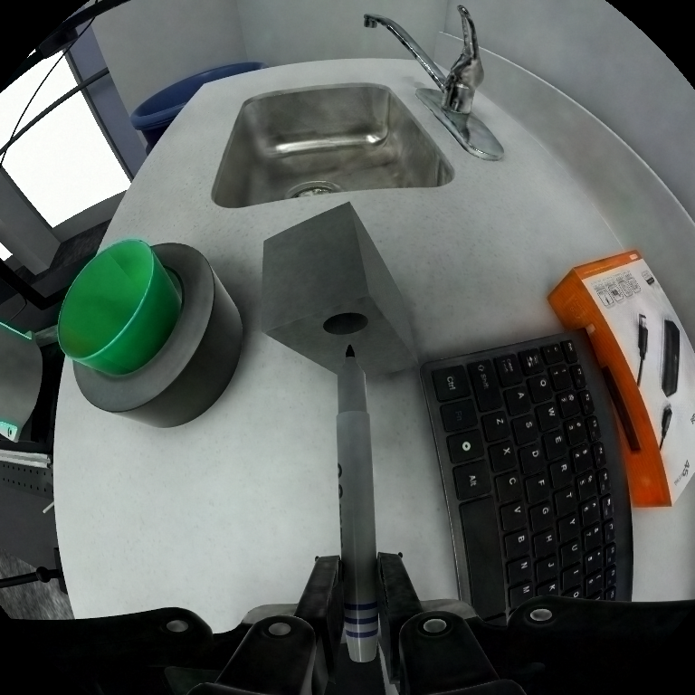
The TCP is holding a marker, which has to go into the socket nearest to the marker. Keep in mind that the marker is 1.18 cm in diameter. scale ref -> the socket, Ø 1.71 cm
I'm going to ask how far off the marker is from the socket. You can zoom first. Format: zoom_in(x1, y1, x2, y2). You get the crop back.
zoom_in(270, 260, 430, 420)
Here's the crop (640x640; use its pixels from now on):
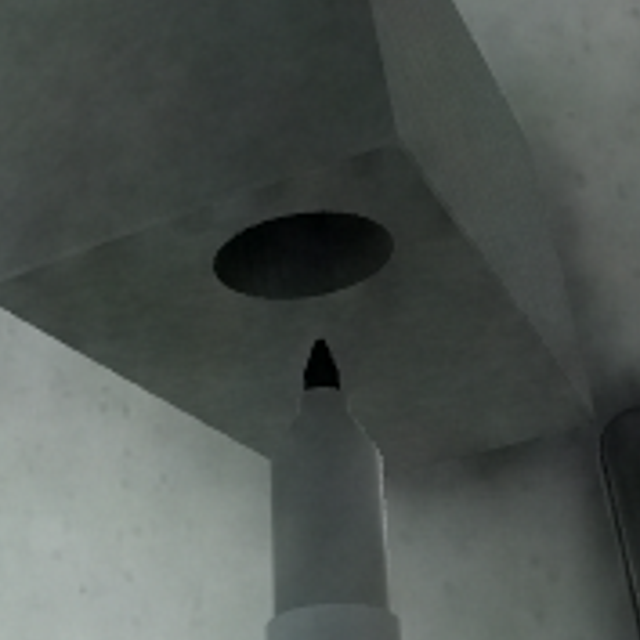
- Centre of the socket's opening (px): [304, 258]
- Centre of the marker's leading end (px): [319, 338]
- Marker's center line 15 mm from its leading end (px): [325, 474]
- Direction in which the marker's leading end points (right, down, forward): [-0.03, -0.84, 0.54]
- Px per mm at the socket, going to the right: 10.7
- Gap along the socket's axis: 4 mm
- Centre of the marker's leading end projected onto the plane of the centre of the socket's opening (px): [314, 298]
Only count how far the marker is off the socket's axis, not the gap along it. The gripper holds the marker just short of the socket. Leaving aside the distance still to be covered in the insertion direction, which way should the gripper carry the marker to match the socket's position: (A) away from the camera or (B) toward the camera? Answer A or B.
B
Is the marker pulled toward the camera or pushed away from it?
pushed
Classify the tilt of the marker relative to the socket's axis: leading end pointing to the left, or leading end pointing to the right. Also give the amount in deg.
5 degrees right
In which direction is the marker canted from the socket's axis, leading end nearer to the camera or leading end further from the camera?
Further
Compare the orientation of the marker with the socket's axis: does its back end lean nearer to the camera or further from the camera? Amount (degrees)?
9 degrees nearer
